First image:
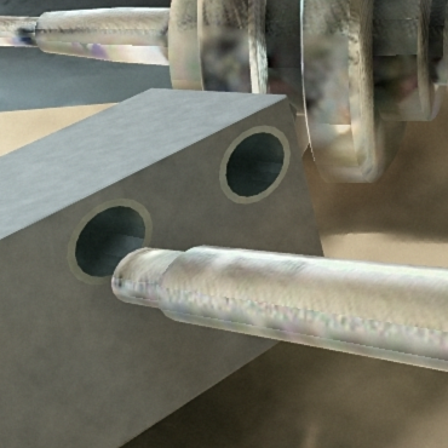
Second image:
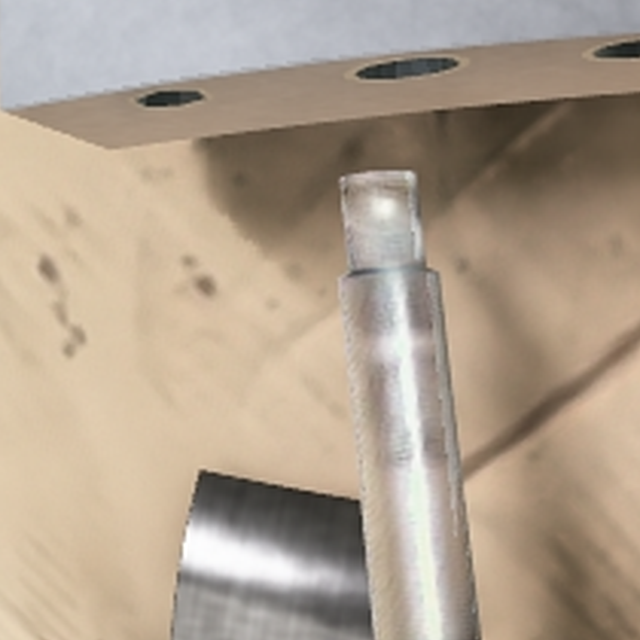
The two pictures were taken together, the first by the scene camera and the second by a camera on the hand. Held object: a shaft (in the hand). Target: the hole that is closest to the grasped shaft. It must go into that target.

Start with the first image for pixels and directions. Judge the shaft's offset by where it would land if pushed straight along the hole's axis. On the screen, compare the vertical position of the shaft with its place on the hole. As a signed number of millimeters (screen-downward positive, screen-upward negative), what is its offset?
+5.0 mm
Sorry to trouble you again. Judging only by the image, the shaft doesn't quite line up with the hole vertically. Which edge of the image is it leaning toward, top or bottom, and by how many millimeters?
Bottom, 5.0 mm
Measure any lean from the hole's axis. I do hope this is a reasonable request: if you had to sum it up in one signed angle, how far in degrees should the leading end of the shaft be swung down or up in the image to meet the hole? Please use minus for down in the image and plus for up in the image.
+3°
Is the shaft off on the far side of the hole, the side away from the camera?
No
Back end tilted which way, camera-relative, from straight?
Toward the camera.
